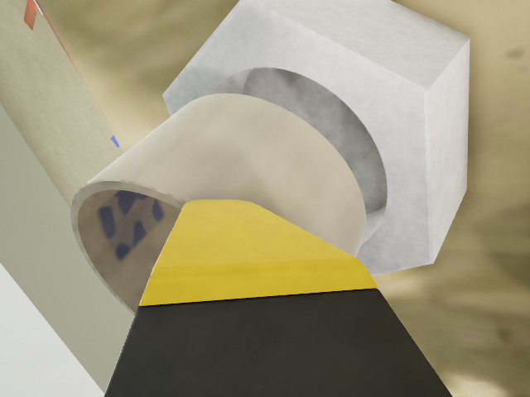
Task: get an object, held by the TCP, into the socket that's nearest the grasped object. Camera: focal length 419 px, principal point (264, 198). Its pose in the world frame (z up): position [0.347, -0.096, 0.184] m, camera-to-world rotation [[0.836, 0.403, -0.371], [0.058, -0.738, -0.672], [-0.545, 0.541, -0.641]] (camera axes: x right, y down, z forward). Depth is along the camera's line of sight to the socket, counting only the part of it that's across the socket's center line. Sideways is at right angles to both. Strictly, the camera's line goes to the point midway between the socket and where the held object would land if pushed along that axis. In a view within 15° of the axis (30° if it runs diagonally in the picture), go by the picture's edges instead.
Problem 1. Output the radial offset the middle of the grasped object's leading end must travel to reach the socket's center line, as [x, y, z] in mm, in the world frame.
[0.4, -0.2, 0.0]
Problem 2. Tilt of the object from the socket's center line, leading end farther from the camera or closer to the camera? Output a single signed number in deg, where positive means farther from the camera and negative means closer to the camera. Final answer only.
1
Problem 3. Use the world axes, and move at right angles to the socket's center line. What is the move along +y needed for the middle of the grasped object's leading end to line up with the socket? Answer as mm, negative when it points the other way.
-0.2
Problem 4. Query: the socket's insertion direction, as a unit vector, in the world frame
[0.00, 0.00, -1.00]
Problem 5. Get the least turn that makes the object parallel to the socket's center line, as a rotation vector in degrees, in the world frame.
[-2, -6, 0]
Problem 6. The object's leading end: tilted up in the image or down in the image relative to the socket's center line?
Up
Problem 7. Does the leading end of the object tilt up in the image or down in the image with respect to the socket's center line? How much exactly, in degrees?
Up, 6°
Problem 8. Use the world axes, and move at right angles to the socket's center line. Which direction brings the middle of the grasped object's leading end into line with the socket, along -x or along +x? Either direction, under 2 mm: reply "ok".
ok
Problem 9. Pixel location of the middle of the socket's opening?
(284, 171)
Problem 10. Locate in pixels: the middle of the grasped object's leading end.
(256, 196)
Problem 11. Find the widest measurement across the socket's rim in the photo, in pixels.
214 px
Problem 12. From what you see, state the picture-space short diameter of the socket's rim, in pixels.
152 px
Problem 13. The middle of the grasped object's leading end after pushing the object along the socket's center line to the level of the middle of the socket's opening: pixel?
(283, 170)
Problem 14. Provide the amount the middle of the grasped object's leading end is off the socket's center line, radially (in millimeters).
0.4 mm
